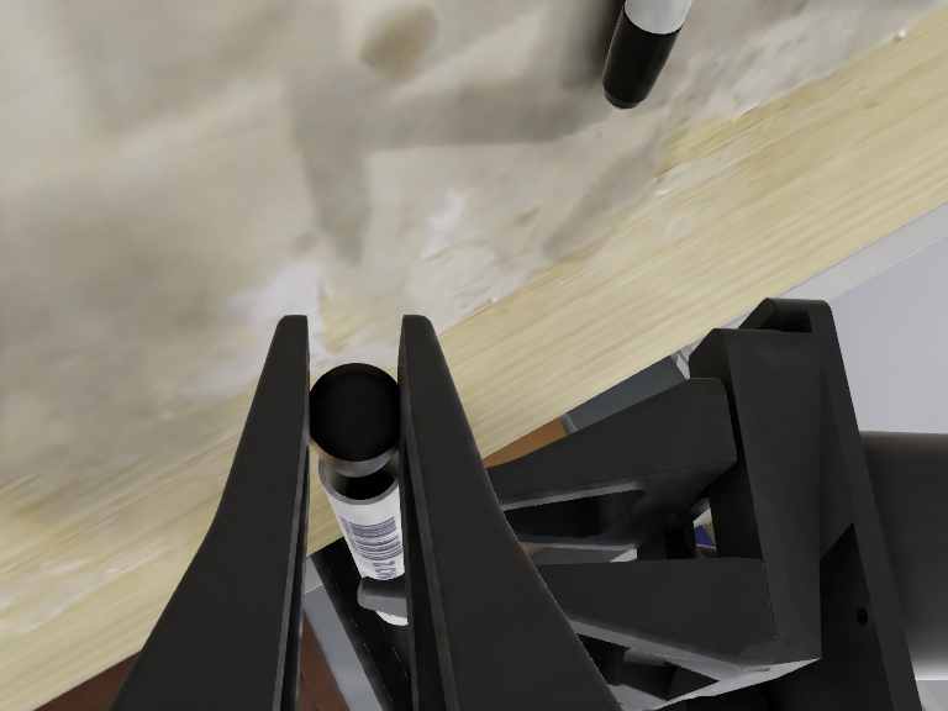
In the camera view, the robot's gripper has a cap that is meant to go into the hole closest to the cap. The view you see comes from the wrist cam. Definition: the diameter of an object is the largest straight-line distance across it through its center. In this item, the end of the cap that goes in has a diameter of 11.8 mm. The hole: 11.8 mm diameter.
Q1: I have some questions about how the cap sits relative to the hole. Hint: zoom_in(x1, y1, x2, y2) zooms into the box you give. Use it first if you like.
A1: zoom_in(240, 340, 480, 580)
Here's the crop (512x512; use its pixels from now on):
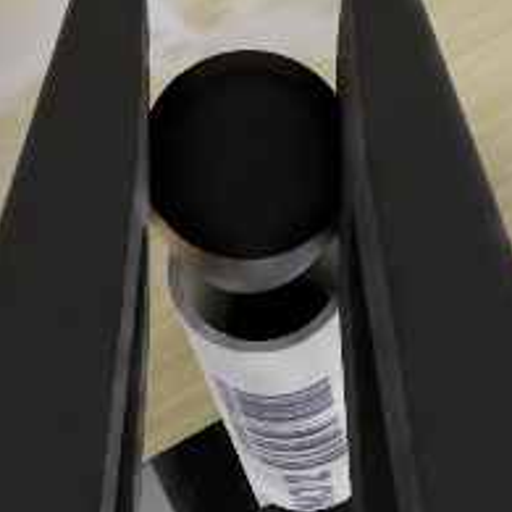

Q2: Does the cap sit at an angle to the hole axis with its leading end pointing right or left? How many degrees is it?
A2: 2.5 degrees left

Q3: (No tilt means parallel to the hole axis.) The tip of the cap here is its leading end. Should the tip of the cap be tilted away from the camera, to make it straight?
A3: No

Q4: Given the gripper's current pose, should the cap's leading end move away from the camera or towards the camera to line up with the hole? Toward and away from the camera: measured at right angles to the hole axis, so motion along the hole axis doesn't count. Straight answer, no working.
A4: Towards
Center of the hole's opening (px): (260, 262)
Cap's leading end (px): (248, 212)
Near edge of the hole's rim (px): (282, 337)
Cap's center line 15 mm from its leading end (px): (248, 176)
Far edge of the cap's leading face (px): (226, 136)
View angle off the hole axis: 20.2 degrees
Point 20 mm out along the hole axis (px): (231, 163)
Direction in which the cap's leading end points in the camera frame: [-0.11, 0.24, 0.96]
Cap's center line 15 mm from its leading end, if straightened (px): (225, 133)
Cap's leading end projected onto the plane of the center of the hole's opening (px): (257, 243)
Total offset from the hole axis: 1.6 mm
